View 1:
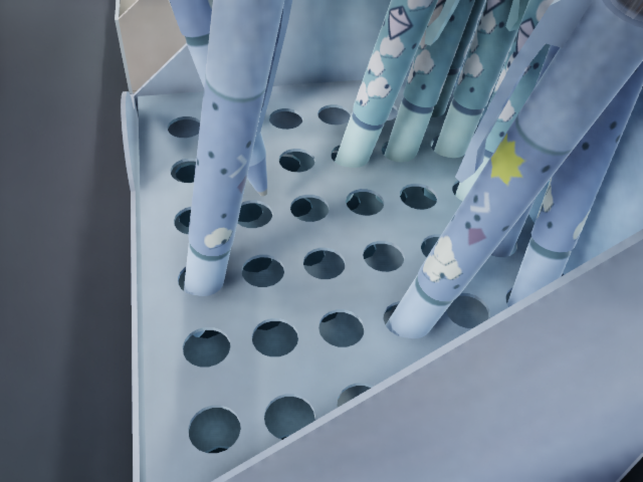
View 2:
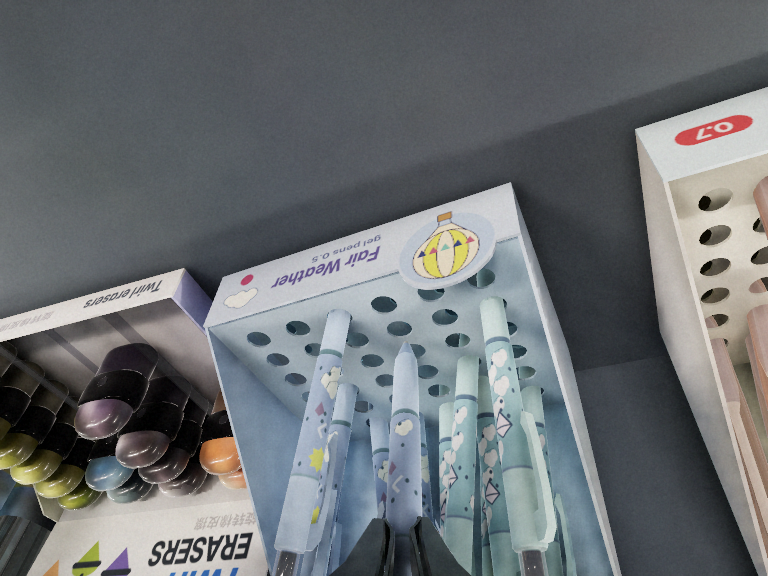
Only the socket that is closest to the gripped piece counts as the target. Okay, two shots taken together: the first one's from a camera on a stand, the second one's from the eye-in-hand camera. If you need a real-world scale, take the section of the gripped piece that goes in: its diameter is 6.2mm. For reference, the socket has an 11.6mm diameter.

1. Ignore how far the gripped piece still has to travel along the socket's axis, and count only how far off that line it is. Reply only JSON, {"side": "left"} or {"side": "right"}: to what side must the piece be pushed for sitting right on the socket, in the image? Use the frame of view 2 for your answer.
{"side": "left"}

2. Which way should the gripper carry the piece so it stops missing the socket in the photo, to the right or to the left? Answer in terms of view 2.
It should carry it to the left.

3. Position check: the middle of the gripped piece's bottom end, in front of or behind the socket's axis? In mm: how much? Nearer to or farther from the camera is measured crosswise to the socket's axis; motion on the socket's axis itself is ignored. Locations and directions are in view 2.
3 mm behind

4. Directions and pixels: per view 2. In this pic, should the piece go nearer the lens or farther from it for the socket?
Nearer

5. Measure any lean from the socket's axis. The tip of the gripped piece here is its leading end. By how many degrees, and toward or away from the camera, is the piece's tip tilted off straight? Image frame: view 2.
16 degrees, away from the camera.

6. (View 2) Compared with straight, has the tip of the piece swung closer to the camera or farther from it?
farther
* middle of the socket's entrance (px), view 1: (252, 214)
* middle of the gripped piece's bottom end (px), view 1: (263, 193)
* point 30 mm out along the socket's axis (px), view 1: (249, 131)
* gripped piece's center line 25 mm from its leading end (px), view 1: (237, 122)
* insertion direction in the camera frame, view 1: [-0.04, 0.69, 0.72]
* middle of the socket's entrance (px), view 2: (399, 329)
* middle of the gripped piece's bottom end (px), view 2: (406, 343)
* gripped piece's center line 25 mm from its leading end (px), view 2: (405, 377)
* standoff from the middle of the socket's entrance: 6 mm
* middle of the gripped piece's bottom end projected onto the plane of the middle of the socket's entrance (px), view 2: (406, 333)
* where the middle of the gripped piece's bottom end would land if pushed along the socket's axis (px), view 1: (264, 208)
